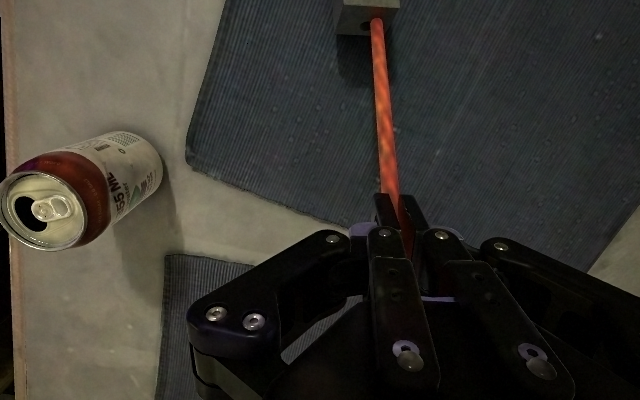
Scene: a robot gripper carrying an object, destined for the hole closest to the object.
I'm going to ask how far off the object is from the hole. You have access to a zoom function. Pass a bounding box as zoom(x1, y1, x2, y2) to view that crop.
zoom(320, 0, 420, 100)
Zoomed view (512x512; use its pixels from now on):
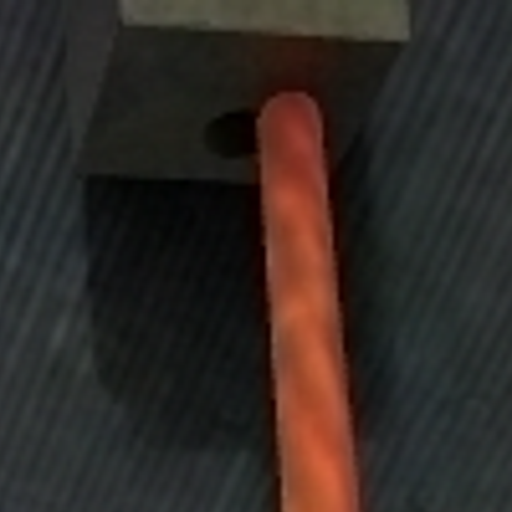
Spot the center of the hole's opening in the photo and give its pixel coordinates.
(239, 134)
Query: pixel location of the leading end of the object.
(288, 119)
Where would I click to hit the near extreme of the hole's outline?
(237, 110)
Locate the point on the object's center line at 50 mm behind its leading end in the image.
(307, 345)
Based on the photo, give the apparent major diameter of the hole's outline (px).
79 px
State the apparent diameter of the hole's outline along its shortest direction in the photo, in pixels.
46 px
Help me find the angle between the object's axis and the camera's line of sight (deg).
31°
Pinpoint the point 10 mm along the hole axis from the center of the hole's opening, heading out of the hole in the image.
(243, 198)
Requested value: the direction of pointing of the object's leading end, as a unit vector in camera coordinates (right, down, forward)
[0.04, -0.83, 0.55]
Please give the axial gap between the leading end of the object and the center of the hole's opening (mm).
3.9 mm
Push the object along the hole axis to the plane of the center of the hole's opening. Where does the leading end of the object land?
(286, 94)
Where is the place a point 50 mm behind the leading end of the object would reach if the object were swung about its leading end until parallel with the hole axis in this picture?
(312, 458)
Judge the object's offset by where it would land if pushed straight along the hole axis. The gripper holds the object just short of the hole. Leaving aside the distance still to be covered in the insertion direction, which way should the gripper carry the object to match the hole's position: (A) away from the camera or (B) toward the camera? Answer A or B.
A
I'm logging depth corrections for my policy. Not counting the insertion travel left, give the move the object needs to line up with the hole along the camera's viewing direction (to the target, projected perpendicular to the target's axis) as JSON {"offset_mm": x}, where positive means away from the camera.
{"offset_mm": 7.7}
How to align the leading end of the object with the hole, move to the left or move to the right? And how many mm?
left, 7.0 mm
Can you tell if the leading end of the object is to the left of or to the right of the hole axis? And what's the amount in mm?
right, 7.0 mm
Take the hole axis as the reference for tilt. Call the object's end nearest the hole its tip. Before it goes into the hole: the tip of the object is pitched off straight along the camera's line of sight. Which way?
Away from the lens
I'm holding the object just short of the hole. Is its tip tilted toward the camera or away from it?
Away from the camera.
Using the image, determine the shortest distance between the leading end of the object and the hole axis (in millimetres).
10.4 mm
